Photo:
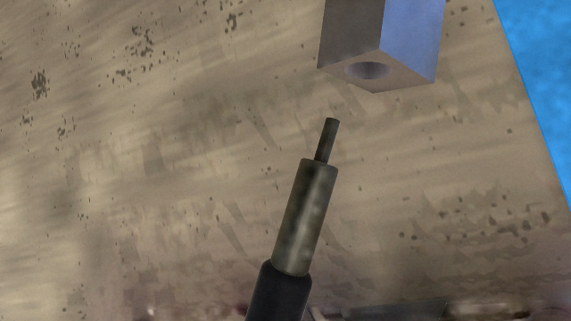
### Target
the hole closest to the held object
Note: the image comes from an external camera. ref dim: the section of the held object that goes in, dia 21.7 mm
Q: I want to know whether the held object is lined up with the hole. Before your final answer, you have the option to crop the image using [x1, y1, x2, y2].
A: [220, 20, 450, 250]
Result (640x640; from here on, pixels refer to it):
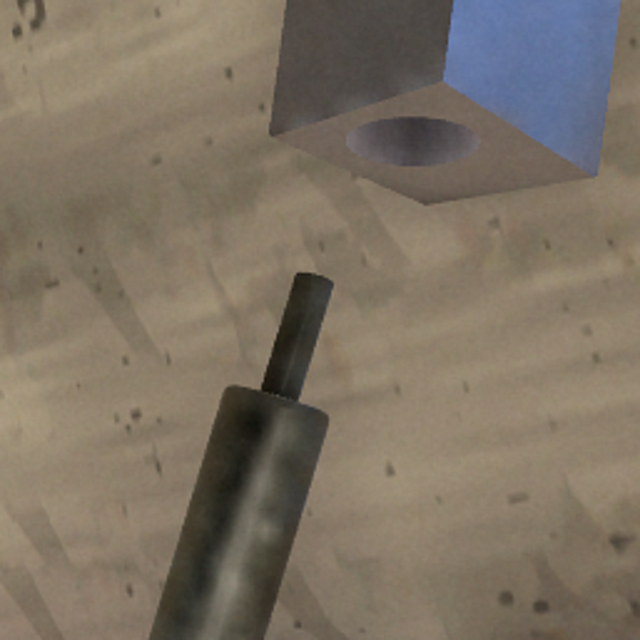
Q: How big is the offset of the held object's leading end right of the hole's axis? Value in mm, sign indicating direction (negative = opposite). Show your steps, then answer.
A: Leading end at x=315, y=278, hole at x=411, y=143
Gap along the axis ≈ 25.3 mm
Pushed straight in, it lands at x=331, y=153
Its miss has a component of 77.7 px left
Scale that way ≈ 5.33 px/mm
Offset = 77.7 / 5.33 = 14.6 mm
=> -14.6
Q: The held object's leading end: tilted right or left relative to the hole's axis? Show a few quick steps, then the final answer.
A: Leading end at x=315, y=278
50 mm back along its center line: x=242, y=517
If it were straight, that would be at x=282, y=525
The difference has a component of 39.6 px left
At about 5.05 px/mm, that's 39.6 / 5.05 = 7.8 mm
Its back end leans asin(7.8 / 50) = 9° that way, so its leading end points right
=> right
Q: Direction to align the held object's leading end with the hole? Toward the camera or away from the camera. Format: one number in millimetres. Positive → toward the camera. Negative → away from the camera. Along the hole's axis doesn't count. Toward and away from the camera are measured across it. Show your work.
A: Leading end at x=315, y=278, hole at x=411, y=143
Gap along the axis ≈ 25.3 mm
Pushed straight in, it lands at x=331, y=153
Its miss has a component of 13.6 px away from the camera
Scale that way ≈ 1.95 px/mm
Offset = 13.6 / 1.95 = 7.0 mm
=> 7.0
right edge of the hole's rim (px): x=479, y=146
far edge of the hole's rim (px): x=404, y=166
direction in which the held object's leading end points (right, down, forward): [0.29, -0.96, 0.02]
